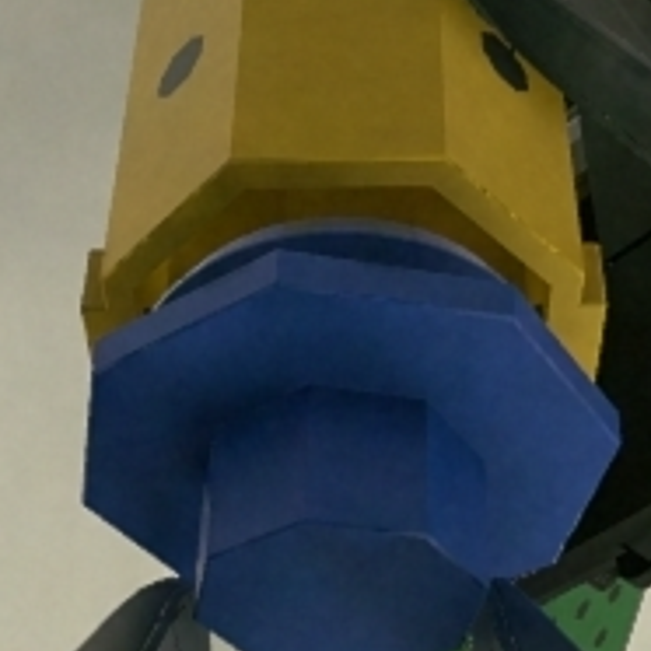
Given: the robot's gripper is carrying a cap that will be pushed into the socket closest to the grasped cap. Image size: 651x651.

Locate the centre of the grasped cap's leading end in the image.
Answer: (344, 350)
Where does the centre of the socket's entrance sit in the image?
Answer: (342, 352)
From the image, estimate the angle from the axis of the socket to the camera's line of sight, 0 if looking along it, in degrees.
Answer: 44
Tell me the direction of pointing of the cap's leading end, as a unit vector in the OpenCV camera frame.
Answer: [0.02, -0.86, 0.52]
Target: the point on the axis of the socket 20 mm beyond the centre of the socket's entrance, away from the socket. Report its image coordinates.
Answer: (340, 505)
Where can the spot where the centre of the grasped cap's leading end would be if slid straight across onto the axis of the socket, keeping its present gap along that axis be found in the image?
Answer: (341, 388)
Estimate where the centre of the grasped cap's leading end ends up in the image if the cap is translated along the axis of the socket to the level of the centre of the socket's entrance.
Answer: (344, 314)
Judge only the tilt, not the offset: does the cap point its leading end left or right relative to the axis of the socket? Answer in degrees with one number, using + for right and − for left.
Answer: 0
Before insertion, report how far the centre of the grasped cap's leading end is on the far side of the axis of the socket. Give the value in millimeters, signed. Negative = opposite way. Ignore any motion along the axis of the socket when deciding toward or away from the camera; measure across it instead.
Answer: -5.0
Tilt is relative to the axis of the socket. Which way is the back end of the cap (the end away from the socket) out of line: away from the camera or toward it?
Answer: Away from the camera
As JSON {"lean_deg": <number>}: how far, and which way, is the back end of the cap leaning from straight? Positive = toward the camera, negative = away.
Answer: {"lean_deg": -5}
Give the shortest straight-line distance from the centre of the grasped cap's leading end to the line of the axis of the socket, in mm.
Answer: 5.0
